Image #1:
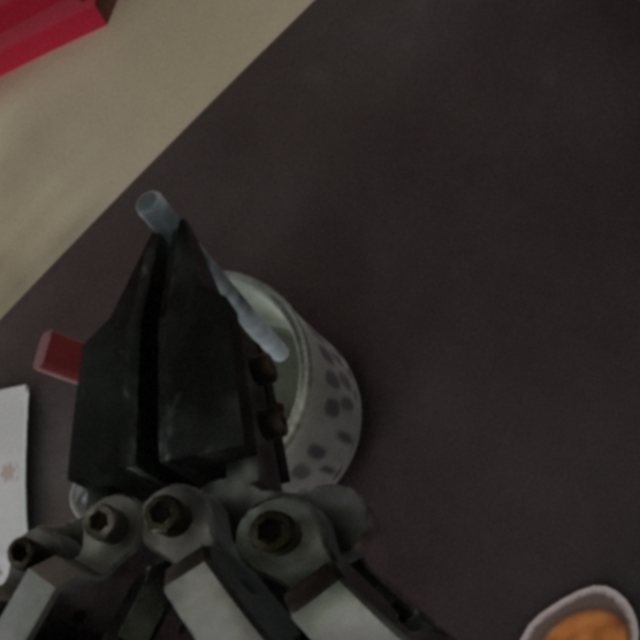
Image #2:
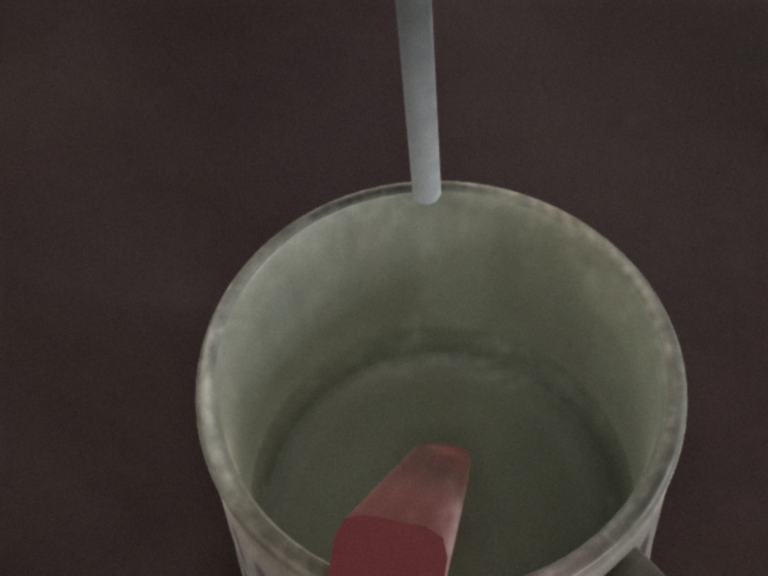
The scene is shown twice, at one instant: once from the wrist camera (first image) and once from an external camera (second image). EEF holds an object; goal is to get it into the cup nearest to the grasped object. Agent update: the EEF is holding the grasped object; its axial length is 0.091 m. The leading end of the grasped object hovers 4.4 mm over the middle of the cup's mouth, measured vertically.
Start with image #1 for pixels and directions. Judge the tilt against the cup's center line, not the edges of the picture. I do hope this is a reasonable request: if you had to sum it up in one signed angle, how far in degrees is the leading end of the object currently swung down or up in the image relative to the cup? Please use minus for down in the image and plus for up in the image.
-2°
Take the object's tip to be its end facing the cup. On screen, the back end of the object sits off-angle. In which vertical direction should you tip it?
Down
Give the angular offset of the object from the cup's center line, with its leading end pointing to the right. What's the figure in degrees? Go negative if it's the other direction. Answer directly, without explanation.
1
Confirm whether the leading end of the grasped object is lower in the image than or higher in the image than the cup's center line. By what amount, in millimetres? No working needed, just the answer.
3.1 mm higher
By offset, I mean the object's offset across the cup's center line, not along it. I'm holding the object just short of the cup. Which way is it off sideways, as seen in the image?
Right.
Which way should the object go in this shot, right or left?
It should go left.
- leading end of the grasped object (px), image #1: (281, 353)
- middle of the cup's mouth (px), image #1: (185, 378)
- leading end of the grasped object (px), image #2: (426, 195)
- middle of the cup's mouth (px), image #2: (437, 360)
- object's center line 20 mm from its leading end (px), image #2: (422, 131)
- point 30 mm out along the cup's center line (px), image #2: (435, 272)
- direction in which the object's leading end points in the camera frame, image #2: [0.09, 0.56, 0.82]
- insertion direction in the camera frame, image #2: [0.06, 0.57, 0.82]
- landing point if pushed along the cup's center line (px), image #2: (427, 207)
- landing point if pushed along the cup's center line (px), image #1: (284, 357)
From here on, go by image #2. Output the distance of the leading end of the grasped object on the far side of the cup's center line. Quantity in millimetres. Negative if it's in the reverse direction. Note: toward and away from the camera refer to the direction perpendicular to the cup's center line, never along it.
39.4
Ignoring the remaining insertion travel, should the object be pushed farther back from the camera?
No.
